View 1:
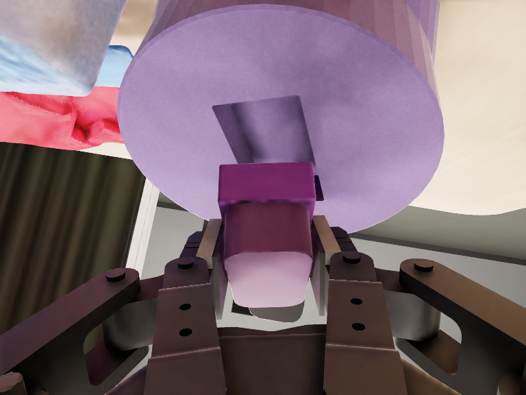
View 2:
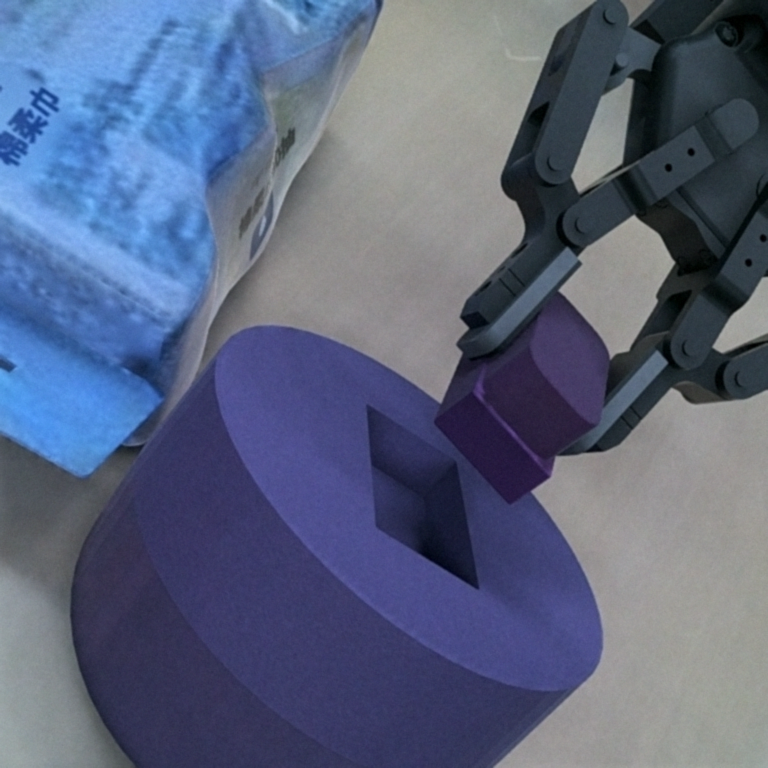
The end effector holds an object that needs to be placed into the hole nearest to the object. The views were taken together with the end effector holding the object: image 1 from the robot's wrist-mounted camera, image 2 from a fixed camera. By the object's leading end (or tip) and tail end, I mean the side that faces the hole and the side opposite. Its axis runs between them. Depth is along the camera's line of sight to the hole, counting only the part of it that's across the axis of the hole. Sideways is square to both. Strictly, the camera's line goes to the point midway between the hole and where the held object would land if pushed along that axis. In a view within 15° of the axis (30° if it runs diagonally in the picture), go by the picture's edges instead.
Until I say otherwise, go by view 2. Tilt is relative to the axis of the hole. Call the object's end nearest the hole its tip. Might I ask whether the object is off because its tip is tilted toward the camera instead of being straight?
No
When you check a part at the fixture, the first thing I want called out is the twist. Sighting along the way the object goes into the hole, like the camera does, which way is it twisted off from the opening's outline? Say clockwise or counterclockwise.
clockwise
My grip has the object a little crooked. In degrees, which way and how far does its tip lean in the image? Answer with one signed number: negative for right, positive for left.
10°
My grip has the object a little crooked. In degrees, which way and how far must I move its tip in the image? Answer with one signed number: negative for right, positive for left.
-10°
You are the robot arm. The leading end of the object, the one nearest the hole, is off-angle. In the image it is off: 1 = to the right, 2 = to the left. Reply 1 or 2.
2
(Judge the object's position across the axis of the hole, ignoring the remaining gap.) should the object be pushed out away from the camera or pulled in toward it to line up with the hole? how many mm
pulled in toward the camera, 3.9 mm
